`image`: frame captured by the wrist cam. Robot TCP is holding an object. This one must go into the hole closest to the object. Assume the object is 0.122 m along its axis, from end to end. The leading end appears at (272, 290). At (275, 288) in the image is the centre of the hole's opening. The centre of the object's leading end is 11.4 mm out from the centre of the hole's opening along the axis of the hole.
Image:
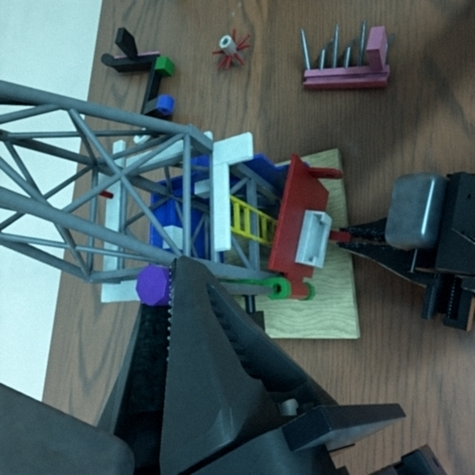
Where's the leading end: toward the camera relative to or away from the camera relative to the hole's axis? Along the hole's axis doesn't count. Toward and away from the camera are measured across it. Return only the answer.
Toward

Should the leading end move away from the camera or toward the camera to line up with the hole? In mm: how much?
2 mm away

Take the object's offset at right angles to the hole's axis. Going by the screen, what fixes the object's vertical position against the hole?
Bring it higher

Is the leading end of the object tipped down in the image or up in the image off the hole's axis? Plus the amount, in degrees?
1.0 degrees up

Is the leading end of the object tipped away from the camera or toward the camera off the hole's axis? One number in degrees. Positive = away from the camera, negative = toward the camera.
0.7

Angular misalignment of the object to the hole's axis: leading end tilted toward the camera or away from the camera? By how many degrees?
0.7 degrees away

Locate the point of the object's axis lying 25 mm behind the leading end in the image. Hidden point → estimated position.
(256, 289)

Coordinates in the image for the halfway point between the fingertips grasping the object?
(169, 279)

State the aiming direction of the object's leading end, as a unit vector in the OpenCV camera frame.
[0.48, 0.15, 0.87]

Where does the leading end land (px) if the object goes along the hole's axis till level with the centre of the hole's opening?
(278, 291)
